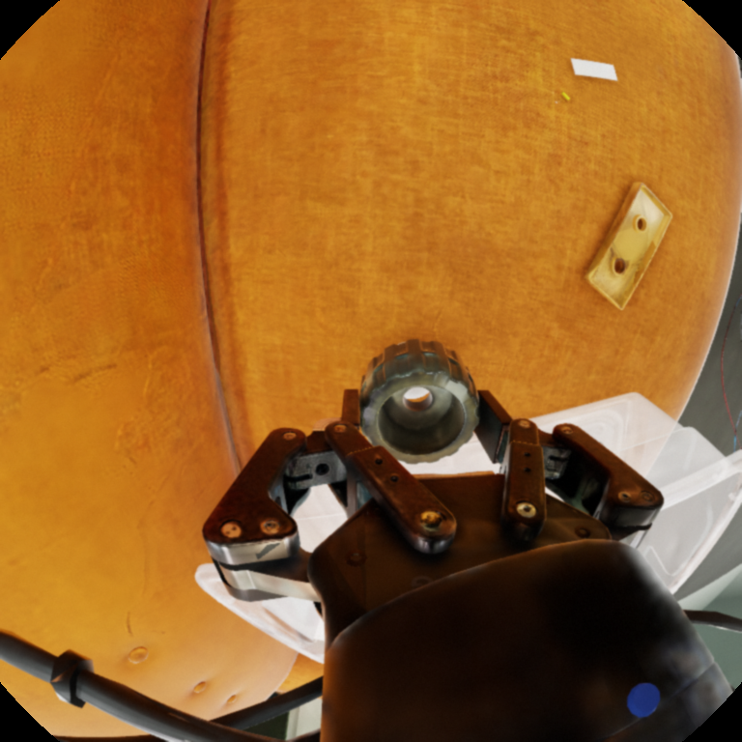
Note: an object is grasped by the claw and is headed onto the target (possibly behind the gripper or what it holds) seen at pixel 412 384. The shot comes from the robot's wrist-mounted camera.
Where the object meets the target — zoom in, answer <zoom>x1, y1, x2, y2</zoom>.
<zoom>320, 280, 510, 470</zoom>
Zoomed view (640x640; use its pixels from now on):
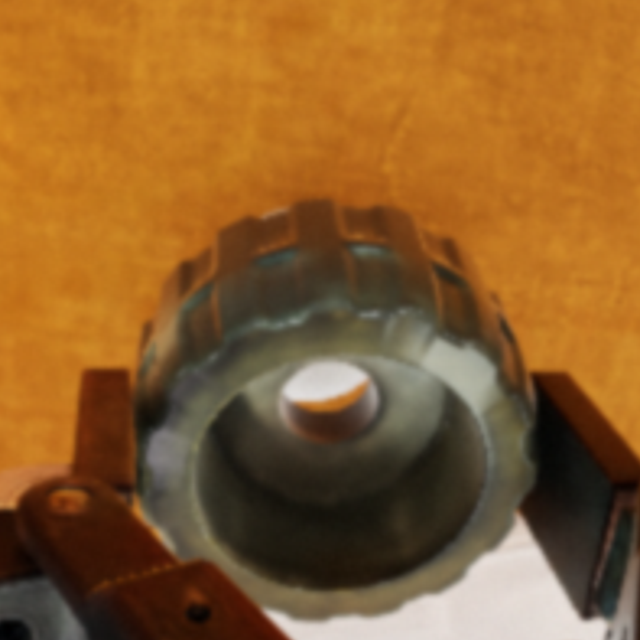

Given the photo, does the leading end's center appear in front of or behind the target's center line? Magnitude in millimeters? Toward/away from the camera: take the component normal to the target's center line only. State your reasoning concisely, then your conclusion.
Leading end at (324, 369), target at (313, 353)
Gap along the axis ≈ 14.6 mm
Pushed straight on, it lands at (317, 324)
Its miss has a component of 28.0 px toward the viewer
Scale that way ≈ 4.96 px/mm
Offset = 28.0 / 4.96 = 5.6 mm
=> in front, 5.6 mm
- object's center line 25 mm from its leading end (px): (337, 462)
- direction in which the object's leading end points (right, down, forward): [0.04, -0.48, 0.87]
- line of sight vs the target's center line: 32°
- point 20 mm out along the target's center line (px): (322, 418)
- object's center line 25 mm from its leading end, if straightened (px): (338, 462)
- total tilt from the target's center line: 1°
